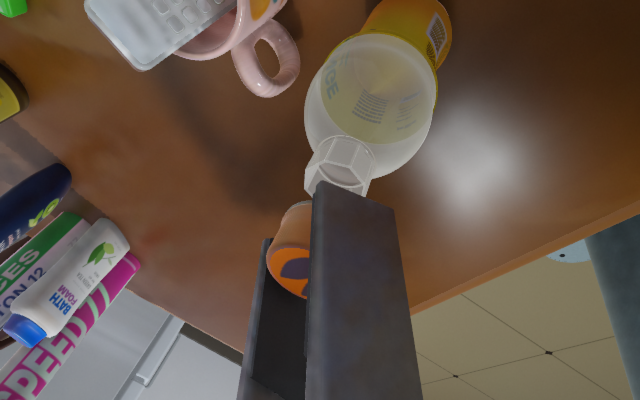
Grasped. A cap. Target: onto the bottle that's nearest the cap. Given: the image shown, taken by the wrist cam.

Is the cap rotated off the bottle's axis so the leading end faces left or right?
right

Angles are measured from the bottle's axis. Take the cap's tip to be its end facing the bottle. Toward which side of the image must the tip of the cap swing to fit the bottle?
Left
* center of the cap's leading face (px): (325, 234)
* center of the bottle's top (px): (334, 187)
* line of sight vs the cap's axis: 50°
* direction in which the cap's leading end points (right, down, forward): [0.33, -0.64, 0.70]
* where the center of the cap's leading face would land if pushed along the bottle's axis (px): (342, 191)
